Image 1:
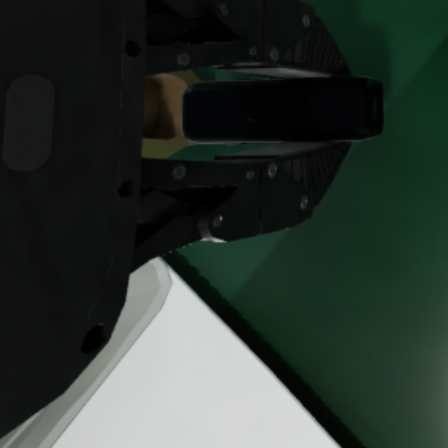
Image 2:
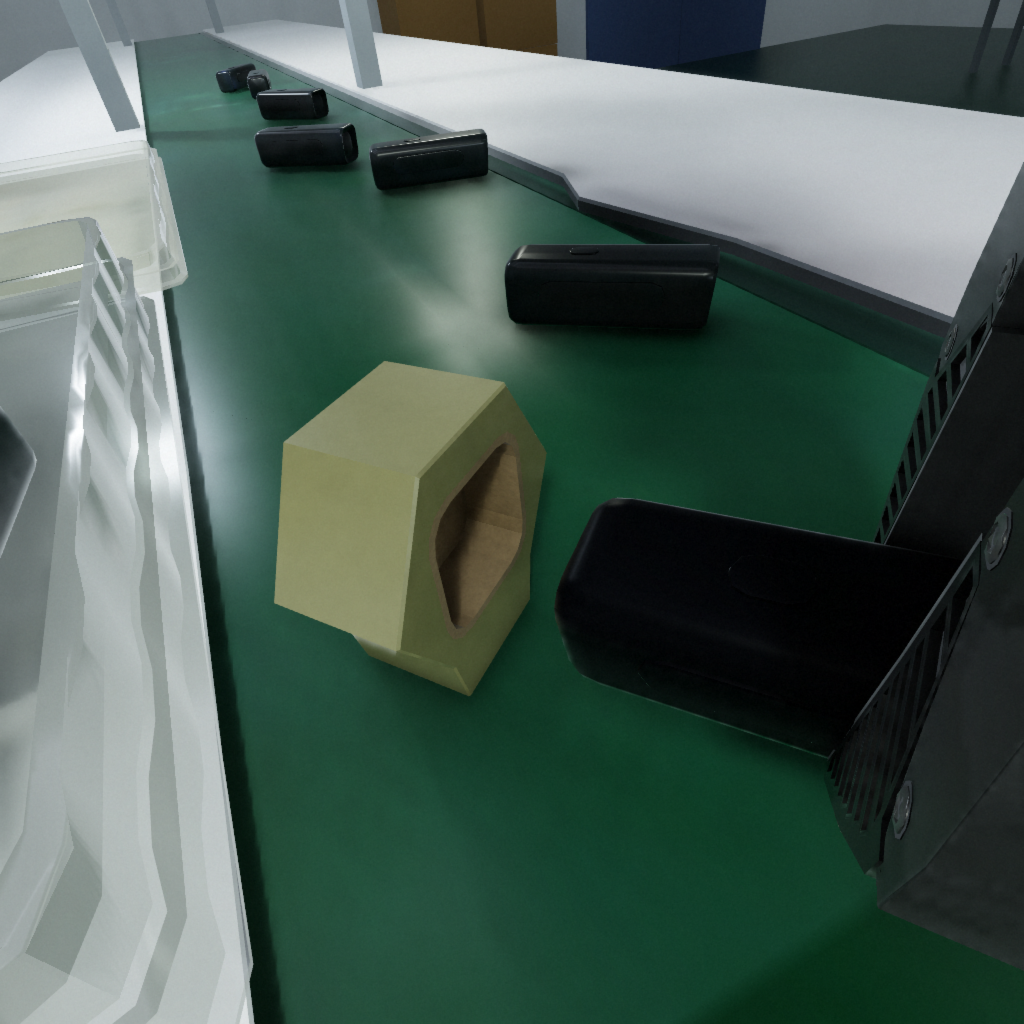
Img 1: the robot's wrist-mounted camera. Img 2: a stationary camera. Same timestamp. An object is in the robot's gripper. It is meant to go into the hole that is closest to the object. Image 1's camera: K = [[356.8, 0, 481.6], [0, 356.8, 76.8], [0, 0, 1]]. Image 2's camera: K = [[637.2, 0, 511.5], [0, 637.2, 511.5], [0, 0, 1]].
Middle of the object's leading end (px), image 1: (203, 112)
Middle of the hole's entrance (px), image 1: (156, 105)
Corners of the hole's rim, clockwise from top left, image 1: (131, 64), (190, 80), (178, 140), (115, 135)
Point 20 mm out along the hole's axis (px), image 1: (193, 104)
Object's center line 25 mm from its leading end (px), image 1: (247, 111)
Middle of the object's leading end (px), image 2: (582, 583)
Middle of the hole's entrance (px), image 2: (484, 536)
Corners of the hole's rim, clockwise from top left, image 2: (512, 428), (525, 541), (456, 643), (428, 528)
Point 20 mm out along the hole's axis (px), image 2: (565, 559)
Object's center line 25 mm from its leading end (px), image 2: (703, 614)
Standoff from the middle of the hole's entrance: 25.6 mm
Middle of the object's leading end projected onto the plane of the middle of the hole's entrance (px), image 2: (476, 551)
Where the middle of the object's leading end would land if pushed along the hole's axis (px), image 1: (156, 112)

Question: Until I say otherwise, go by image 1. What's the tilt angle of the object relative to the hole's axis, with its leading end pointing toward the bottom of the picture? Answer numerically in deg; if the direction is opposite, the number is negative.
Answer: 0

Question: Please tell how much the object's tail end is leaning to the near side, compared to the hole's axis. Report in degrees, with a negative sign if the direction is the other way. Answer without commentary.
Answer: 4

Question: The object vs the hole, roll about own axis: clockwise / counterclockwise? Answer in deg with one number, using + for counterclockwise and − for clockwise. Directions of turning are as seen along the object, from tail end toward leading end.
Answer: 10

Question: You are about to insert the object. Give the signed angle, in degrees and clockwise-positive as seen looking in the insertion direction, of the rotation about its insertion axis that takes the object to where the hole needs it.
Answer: +10°

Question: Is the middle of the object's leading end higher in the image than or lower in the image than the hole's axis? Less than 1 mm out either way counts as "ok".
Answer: Lower

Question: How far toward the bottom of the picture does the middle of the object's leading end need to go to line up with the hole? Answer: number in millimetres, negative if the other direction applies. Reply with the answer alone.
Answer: -4.2

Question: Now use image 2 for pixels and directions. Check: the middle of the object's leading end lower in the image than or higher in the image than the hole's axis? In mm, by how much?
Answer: 3.8 mm lower
